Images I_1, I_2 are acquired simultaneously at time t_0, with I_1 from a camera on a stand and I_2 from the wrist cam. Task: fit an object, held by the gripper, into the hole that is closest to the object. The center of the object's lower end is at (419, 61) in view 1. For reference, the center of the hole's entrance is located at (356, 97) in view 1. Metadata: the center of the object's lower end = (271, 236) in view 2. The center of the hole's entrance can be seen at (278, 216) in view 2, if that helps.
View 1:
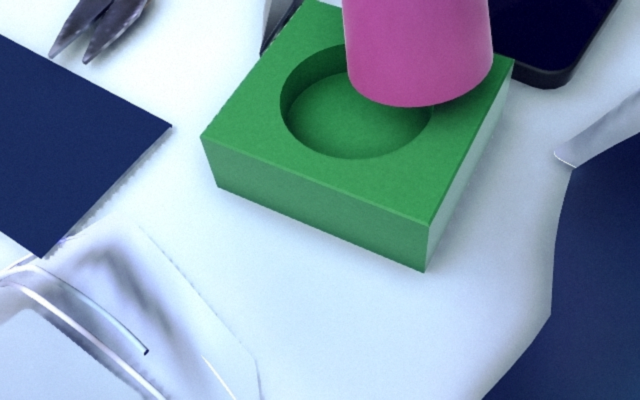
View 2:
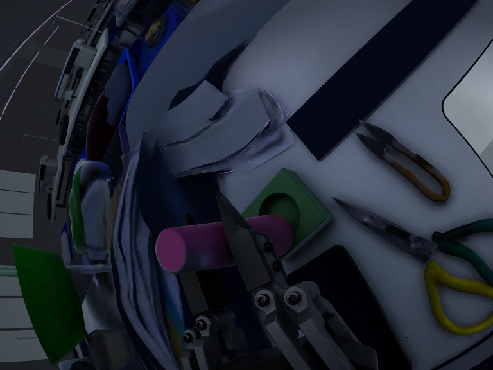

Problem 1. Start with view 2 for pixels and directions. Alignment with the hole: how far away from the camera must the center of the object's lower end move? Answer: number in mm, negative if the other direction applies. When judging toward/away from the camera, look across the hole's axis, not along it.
-4
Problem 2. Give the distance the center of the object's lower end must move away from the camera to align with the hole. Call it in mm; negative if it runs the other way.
-4
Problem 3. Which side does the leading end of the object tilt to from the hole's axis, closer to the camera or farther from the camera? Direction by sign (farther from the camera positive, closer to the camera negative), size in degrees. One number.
12
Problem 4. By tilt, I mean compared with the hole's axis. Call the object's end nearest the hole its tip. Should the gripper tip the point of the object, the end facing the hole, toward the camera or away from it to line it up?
Toward the camera
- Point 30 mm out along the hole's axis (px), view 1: (352, 15)
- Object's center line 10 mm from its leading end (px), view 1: (415, 29)
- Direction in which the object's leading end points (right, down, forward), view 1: [0.19, 0.68, 0.71]
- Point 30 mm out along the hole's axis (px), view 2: (260, 216)
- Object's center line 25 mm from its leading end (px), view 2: (261, 238)
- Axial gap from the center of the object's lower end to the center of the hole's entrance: 9 mm
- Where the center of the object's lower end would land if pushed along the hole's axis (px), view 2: (276, 235)
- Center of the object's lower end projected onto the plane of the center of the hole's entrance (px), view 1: (417, 82)
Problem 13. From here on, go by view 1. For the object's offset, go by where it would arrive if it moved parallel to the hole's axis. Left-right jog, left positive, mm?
17 mm
